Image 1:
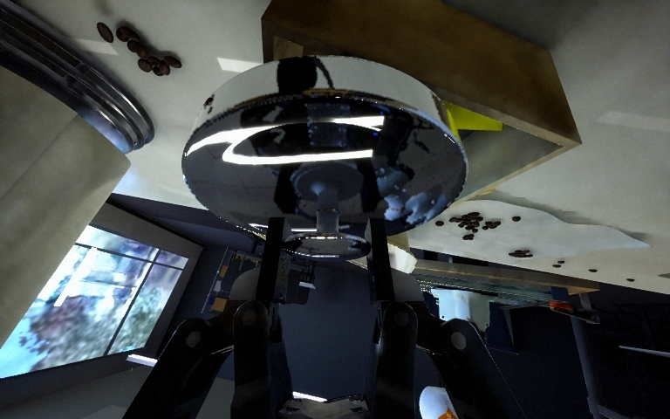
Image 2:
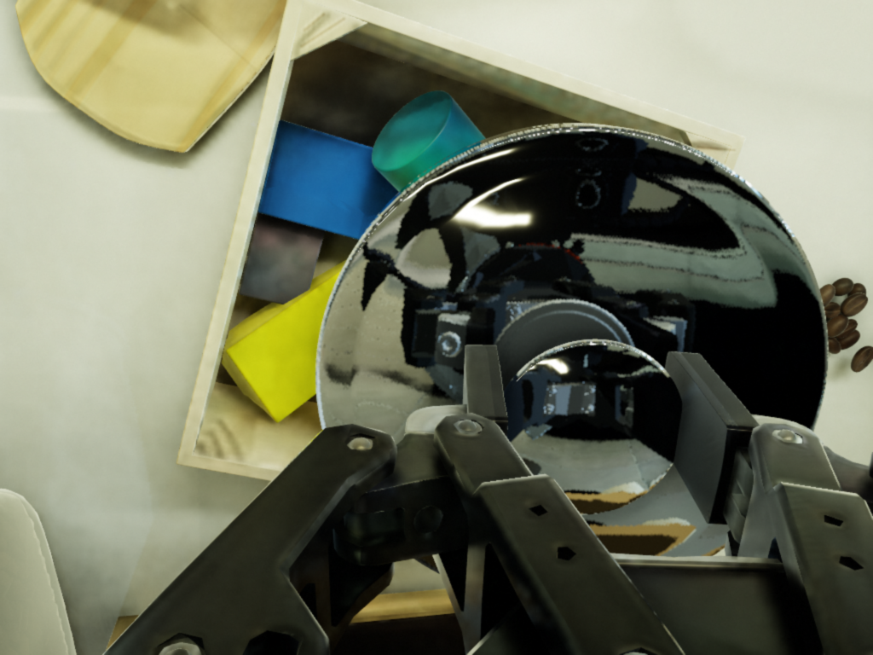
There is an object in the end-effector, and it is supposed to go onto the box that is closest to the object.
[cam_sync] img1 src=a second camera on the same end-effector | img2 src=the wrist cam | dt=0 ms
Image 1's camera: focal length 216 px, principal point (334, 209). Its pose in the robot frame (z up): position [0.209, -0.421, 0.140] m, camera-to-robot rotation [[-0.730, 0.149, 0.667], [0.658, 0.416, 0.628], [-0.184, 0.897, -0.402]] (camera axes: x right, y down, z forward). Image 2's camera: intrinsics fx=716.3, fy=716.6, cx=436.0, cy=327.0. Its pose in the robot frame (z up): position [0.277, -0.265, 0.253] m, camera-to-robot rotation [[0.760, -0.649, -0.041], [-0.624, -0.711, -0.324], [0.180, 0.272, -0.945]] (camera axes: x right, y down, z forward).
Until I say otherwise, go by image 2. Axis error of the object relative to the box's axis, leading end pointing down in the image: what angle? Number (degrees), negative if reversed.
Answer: -2

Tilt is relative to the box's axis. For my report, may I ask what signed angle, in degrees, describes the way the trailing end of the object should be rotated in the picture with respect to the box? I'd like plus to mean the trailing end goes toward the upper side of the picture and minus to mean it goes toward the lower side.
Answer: +2°

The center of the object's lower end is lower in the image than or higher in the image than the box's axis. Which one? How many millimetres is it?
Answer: 16.0 mm lower

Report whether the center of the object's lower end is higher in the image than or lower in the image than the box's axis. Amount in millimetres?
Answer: 16.0 mm lower

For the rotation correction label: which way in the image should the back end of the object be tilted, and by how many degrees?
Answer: Right, 11°
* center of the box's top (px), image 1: (370, 176)
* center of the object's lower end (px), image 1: (327, 180)
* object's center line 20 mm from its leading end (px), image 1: (327, 213)
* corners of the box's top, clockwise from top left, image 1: (256, 13), (584, 143), (407, 230), (269, 192)
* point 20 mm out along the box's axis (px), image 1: (366, 204)
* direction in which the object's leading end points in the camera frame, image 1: [0.00, -0.90, 0.44]
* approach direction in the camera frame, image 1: [0.18, -0.90, 0.40]
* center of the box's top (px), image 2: (464, 299)
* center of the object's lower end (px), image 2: (560, 367)
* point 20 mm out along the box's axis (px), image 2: (481, 317)
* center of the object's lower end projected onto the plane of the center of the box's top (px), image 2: (540, 348)
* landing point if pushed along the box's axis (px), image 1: (333, 156)

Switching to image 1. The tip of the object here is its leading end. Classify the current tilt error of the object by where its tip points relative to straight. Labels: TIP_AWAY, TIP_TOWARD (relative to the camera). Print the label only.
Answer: TIP_AWAY

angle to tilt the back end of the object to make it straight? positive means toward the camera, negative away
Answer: -3°
